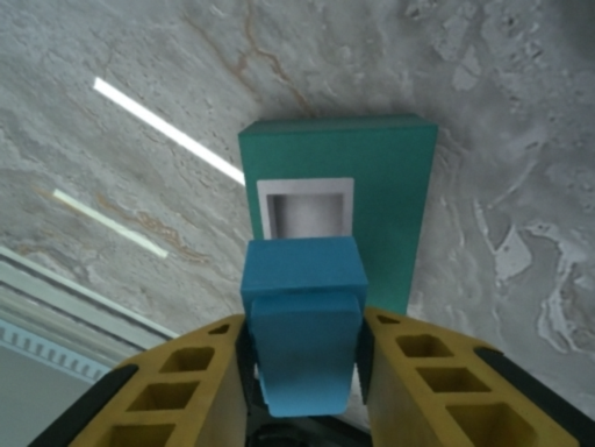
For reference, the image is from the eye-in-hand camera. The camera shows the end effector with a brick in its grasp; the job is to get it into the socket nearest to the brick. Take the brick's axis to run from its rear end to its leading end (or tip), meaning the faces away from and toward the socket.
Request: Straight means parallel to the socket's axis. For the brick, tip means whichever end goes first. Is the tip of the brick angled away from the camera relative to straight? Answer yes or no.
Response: no
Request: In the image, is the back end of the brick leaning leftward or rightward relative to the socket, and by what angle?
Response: Rightward, 7°
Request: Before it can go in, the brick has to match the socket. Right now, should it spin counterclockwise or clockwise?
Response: counterclockwise
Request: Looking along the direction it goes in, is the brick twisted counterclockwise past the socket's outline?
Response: No.
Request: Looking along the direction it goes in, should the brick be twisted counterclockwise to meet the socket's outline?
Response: Yes.
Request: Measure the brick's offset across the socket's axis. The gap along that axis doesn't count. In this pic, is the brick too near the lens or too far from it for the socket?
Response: Too near
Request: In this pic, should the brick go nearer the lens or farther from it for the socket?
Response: Farther
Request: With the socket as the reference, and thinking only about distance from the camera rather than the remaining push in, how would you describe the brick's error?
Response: Closer to the camera than the target
